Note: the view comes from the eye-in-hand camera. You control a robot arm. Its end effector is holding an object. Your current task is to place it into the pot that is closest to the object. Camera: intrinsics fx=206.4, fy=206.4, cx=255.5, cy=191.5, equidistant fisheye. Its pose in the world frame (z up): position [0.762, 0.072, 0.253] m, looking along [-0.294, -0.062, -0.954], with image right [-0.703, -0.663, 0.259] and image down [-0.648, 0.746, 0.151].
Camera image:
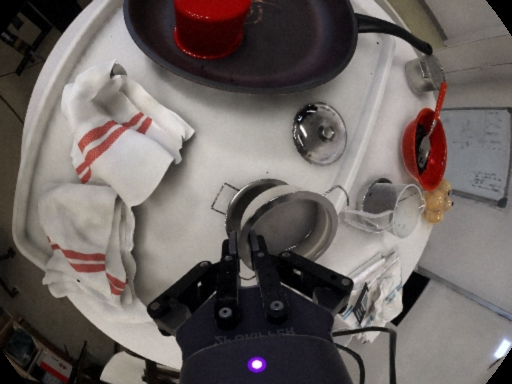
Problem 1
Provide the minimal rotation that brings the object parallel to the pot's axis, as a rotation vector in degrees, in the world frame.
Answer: [14, 11, 0]
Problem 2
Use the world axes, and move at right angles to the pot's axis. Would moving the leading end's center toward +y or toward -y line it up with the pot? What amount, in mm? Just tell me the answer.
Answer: +y, 8.8 mm
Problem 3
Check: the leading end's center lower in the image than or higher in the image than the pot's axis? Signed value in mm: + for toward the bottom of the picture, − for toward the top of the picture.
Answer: -7.5
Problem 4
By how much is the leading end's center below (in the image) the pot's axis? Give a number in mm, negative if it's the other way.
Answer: -7.5
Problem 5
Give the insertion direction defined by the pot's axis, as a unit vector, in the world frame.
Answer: [0.00, 0.00, -1.00]
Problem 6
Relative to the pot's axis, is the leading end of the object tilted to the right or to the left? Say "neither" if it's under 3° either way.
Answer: neither
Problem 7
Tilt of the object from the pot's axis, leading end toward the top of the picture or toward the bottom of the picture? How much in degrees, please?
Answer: Up, 17.3°
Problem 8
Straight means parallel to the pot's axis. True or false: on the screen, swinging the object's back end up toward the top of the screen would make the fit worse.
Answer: False
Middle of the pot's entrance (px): (267, 221)
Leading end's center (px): (281, 221)
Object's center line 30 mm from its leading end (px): (291, 240)
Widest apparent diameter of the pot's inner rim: 74 px
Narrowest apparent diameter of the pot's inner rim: 67 px
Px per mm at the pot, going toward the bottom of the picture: 0.8
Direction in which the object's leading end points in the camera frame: [-0.22, -0.44, 0.87]
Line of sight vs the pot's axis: 25.0°
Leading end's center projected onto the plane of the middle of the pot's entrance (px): (272, 214)
